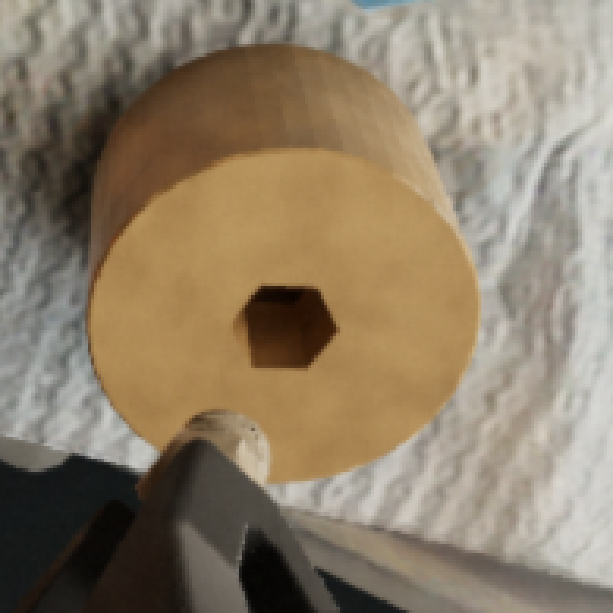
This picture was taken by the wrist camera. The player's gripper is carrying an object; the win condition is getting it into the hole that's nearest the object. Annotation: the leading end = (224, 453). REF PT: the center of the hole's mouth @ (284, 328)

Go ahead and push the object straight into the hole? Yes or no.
No. Swing the object's tail end 13° right and 18° to the far side, pivoting on its leading end. Move the object 11.0 mm right and 2.6 mm to the far side. Then slide it straight in.
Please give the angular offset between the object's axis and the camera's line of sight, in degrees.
24
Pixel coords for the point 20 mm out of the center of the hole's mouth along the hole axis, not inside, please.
(295, 401)
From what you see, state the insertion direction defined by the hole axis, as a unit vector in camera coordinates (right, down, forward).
[-0.03, -0.47, 0.88]
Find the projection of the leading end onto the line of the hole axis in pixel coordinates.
(305, 459)
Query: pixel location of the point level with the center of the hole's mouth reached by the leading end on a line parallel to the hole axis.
(213, 322)
